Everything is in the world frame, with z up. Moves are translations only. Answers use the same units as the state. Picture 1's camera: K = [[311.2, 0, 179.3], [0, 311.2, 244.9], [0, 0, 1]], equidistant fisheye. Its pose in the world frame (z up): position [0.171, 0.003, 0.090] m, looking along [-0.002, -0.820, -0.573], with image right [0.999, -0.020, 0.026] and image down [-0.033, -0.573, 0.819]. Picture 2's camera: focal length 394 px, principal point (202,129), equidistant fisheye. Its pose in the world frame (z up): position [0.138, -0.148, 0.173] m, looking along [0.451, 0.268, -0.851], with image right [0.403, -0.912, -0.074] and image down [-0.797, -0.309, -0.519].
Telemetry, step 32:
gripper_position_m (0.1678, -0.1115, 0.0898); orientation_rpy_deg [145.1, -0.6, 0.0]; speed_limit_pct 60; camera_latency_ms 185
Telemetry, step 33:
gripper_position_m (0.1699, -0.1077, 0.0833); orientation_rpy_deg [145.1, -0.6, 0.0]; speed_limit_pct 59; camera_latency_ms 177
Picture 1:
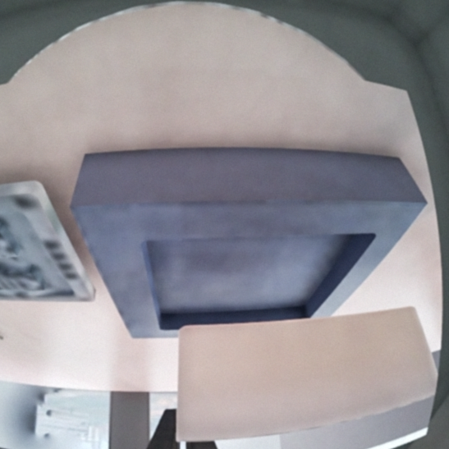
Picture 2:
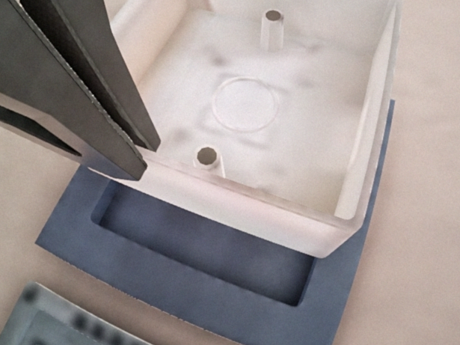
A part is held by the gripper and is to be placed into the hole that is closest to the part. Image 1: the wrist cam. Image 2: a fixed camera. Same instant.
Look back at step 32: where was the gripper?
(0.1678, -0.1115, 0.0898)

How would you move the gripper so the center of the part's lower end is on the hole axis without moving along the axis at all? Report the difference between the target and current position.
(-0.0100, 0.0012, 0.0000)
